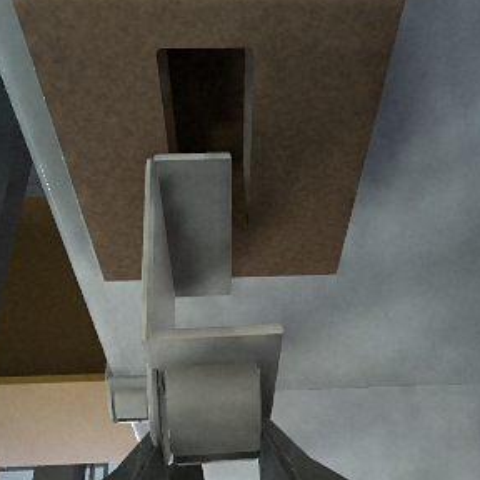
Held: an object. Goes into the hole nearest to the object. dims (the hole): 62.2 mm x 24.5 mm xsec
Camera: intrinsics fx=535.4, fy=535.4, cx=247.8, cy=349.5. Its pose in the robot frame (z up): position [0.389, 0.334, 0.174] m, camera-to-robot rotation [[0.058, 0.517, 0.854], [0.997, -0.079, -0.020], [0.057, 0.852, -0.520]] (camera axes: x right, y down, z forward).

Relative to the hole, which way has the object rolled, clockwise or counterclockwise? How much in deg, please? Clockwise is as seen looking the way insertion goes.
0°
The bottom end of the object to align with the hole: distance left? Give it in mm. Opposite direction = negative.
-5
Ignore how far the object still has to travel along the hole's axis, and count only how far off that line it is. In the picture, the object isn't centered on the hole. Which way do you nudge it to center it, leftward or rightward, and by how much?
Rightward, 5 mm
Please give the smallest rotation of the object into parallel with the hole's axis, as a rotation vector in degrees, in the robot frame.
[1, 0, 0]
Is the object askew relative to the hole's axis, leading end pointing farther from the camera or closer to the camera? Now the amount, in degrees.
0°
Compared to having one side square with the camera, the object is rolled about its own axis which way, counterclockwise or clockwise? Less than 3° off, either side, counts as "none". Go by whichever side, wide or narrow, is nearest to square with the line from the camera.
none
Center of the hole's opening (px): (209, 152)
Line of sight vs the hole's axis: 38°
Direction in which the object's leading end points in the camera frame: [-0.08, -0.85, 0.52]
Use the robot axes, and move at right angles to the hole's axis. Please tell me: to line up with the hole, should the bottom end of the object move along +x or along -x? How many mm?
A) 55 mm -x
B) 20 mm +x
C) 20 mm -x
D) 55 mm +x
C
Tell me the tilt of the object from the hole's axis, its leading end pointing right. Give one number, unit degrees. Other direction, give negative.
-1
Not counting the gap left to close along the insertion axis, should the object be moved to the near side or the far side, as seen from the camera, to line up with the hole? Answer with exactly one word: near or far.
near
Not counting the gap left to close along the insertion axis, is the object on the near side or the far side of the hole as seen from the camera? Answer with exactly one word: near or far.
far
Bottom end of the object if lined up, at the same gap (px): (210, 181)
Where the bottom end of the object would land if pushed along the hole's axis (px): (194, 203)
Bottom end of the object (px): (194, 232)
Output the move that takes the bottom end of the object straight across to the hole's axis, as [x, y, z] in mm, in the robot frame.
[-19.7, 7.4, 0.0]
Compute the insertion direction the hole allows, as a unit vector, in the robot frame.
[0.00, 0.00, -1.00]
